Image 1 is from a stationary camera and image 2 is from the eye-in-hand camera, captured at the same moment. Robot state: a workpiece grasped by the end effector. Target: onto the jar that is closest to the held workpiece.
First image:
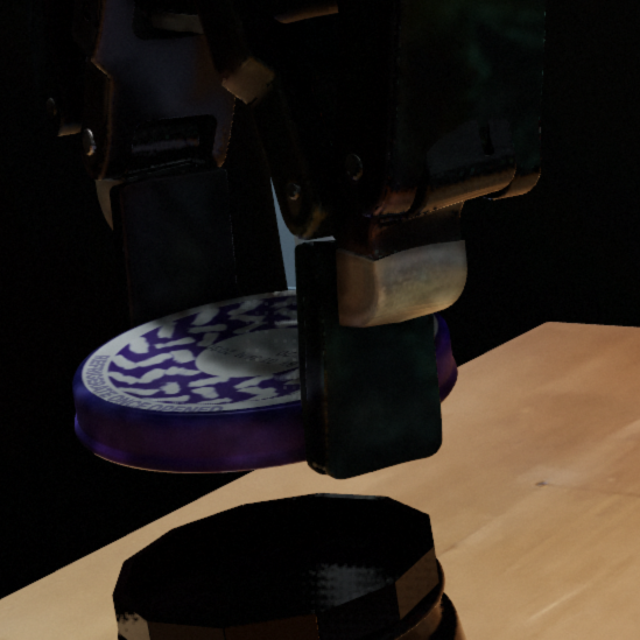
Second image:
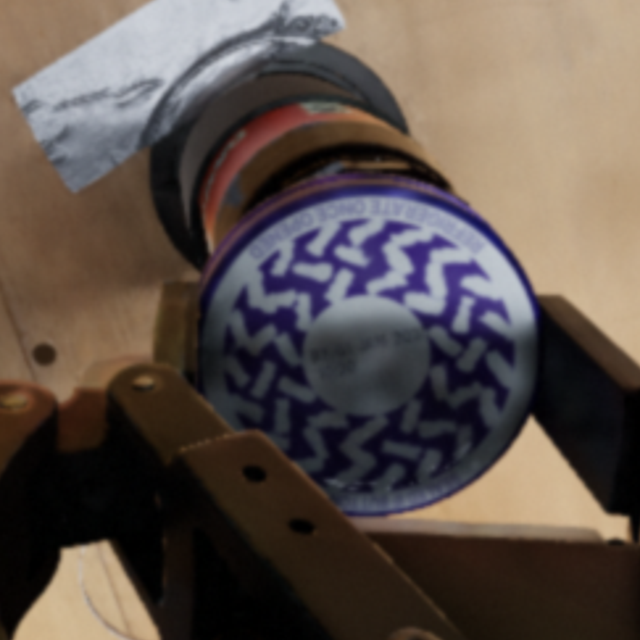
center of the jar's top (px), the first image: [276, 553]
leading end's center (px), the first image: [269, 395]
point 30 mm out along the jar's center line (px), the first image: [252, 401]
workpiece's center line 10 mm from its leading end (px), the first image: [262, 342]
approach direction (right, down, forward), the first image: [0.12, 0.98, 0.18]
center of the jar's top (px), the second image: [370, 288]
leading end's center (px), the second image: [357, 338]
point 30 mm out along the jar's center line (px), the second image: [408, 340]
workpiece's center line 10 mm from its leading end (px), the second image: [367, 360]
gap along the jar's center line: 33.8 mm
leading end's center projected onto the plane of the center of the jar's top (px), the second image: [323, 279]
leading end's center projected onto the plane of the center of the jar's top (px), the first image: [296, 573]
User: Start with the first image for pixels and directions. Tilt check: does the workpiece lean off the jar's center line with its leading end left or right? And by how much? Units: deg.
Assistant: 1° left
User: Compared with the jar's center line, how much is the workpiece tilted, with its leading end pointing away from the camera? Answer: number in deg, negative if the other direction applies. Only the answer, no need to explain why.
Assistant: 4
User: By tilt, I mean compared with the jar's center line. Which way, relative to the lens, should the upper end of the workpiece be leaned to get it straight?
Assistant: Away from the lens
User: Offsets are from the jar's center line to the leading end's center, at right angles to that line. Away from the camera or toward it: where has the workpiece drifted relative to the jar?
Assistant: Toward it
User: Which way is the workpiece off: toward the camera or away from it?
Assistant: Toward the camera, 11.1 mm.
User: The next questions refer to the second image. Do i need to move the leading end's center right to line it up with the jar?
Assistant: yes
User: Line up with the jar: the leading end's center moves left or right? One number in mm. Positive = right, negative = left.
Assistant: 11.4
